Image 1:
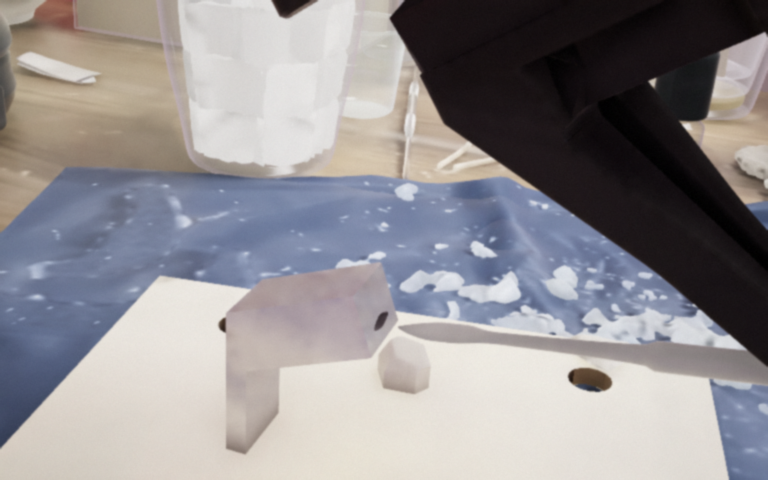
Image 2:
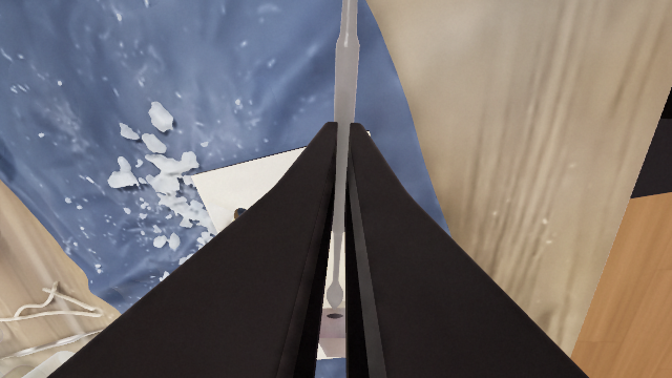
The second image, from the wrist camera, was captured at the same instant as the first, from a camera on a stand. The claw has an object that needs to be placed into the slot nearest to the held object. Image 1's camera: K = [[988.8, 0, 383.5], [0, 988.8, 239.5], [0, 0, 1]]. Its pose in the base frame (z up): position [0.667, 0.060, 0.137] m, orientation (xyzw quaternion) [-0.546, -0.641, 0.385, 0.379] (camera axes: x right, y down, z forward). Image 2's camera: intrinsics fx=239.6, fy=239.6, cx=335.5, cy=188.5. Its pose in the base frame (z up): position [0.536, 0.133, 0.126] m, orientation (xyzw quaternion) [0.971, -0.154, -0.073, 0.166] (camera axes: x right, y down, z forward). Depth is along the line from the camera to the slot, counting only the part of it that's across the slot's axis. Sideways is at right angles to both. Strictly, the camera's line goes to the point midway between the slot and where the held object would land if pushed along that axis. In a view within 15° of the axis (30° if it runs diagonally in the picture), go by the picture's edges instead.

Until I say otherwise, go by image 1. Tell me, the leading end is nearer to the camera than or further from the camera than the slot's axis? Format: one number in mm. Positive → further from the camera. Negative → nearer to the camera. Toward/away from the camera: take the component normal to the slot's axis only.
+0.6
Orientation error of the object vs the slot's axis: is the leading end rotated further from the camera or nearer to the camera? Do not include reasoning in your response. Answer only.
further
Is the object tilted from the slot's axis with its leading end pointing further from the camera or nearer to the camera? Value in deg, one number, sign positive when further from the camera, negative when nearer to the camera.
+5
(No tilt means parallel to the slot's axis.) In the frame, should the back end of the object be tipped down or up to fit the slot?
up
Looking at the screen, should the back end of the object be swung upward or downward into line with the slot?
upward
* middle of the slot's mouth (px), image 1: (381, 320)
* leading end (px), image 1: (398, 327)
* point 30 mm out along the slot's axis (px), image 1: (528, 302)
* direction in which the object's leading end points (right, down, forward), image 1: [-0.87, -0.06, 0.49]
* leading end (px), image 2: (334, 309)
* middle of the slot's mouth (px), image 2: (334, 316)
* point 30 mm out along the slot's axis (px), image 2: (323, 284)
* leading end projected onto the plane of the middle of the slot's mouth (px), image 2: (335, 312)
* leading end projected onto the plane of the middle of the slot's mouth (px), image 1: (383, 328)
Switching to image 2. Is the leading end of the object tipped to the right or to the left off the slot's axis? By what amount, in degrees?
12° left
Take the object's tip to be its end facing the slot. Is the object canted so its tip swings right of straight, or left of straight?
Left
